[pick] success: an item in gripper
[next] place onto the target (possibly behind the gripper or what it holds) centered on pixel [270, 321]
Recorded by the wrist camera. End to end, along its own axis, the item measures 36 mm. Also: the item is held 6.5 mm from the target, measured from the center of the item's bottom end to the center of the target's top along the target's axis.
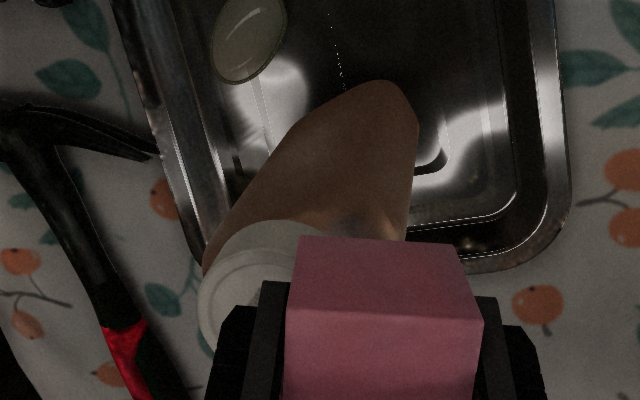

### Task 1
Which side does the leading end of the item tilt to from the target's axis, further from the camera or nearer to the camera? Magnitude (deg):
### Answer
6° further
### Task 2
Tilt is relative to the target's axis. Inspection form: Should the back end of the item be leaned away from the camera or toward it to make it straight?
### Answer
The back end should be leaned 6° away from the camera.
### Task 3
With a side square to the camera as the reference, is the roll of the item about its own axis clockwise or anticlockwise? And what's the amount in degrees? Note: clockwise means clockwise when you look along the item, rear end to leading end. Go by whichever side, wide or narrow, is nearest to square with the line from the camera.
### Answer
8° clockwise
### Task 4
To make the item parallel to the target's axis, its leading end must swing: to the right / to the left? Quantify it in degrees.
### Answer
6° right
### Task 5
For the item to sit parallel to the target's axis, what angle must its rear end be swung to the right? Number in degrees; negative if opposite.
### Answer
-6
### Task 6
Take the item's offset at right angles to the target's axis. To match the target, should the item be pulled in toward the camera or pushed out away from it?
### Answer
Pushed out
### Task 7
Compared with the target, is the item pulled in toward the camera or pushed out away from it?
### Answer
Pulled in
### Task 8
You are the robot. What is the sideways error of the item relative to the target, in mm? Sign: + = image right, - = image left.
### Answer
+22 mm
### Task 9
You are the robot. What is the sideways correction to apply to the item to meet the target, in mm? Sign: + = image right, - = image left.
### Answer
-22 mm
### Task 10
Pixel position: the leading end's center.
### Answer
[371, 303]
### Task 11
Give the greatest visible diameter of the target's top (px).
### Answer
158
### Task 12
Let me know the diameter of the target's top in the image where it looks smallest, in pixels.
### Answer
130
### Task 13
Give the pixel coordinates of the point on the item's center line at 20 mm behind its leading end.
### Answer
[375, 348]
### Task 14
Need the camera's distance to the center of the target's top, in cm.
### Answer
17.6 cm
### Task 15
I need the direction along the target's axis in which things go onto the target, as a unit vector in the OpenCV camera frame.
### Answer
[0.17, -0.38, 0.91]
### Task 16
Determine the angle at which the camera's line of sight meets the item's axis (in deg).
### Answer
27
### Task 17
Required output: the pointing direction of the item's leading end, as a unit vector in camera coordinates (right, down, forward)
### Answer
[0.04, -0.32, 0.95]
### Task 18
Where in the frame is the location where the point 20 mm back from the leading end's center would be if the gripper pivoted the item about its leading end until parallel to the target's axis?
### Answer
[362, 353]
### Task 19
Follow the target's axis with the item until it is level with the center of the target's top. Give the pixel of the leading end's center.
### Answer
[374, 289]
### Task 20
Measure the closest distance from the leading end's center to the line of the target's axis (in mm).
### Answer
29
